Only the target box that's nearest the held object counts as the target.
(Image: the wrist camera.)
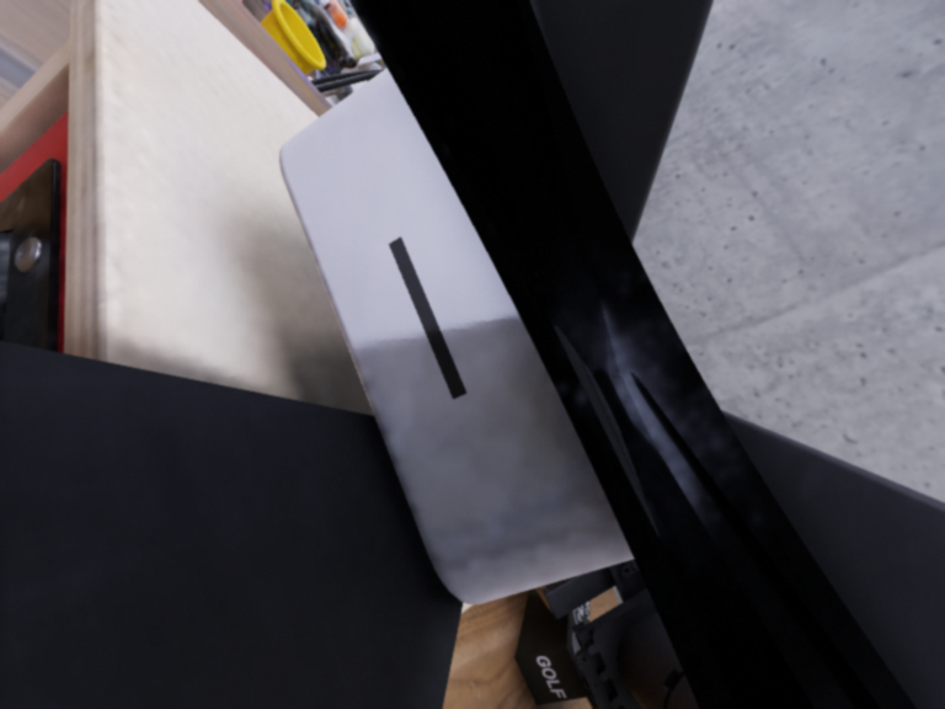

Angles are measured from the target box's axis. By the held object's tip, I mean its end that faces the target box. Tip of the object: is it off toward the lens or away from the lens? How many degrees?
Toward the lens, 1.5°

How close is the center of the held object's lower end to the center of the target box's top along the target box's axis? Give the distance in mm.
20 mm

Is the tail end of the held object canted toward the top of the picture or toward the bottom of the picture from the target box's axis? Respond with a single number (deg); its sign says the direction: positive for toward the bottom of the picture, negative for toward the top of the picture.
-0.8

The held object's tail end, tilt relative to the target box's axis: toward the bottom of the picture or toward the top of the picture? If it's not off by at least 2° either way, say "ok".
ok

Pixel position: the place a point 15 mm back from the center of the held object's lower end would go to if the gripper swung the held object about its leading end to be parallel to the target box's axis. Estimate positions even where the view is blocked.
(518, 334)

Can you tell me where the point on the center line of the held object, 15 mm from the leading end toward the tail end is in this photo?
(518, 333)

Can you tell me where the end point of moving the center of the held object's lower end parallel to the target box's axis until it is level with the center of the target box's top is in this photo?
(396, 390)

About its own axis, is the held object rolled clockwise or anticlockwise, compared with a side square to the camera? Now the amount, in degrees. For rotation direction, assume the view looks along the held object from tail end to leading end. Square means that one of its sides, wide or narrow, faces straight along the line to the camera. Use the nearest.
Clockwise, 8.0°

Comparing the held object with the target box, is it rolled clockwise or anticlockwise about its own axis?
Anticlockwise

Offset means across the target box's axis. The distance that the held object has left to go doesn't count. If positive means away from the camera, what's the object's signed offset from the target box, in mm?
-17 mm

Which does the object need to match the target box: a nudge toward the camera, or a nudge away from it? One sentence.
It needs a nudge away from the camera.

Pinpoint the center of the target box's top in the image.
(399, 330)

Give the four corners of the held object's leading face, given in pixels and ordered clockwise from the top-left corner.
(253, 123), (467, 264), (554, 461), (452, 641)

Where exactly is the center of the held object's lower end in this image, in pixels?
(463, 359)

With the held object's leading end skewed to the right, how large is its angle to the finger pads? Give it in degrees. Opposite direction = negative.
-89.9

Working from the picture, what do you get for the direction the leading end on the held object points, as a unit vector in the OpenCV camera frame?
[-0.87, 0.41, 0.27]

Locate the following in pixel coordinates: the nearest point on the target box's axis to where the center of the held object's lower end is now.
(457, 301)
